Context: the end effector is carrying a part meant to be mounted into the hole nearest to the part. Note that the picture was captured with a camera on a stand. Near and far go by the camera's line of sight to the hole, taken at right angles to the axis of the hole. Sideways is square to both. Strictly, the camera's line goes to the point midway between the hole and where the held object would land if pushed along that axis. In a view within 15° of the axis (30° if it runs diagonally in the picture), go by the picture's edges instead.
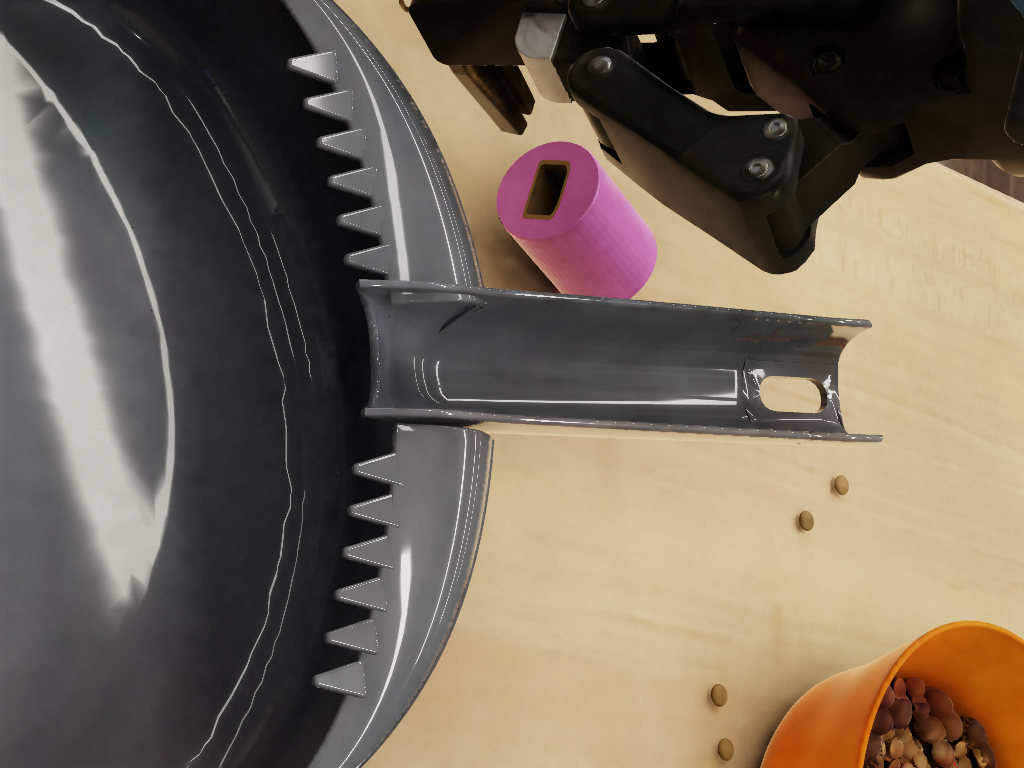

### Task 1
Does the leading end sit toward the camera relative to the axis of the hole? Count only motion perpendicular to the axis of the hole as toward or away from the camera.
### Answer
Yes
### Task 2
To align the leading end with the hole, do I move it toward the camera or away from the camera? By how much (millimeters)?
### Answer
Away, 5.0 mm
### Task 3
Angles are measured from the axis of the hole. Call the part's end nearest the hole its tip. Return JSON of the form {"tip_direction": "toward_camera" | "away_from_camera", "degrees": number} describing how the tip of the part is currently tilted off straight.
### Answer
{"tip_direction": "away_from_camera", "degrees": 4.5}
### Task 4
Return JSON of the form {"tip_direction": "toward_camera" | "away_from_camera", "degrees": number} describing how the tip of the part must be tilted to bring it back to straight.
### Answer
{"tip_direction": "toward_camera", "degrees": 4.5}
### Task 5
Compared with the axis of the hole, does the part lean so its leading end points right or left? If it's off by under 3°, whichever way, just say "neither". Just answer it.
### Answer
Left
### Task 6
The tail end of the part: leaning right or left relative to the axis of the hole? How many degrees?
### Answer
Right, 5.4°
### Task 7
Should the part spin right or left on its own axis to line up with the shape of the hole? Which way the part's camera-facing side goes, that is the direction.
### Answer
Right
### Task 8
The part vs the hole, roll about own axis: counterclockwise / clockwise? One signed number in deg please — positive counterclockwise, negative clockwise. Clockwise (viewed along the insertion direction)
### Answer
-6.6
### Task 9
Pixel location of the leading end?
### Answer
(519, 119)
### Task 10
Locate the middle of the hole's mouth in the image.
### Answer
(547, 189)
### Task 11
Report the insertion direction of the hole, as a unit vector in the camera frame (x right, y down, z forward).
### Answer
[0.42, 0.44, 0.79]
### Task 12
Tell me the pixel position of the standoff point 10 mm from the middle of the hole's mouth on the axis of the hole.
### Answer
(530, 169)
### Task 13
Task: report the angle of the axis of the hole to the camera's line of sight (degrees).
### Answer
40.2°
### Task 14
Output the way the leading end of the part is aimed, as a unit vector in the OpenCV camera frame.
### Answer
[0.31, 0.45, 0.84]
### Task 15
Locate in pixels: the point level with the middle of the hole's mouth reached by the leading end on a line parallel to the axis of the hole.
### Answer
(573, 187)
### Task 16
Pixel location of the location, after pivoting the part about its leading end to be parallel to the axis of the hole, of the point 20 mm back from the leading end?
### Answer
(483, 74)
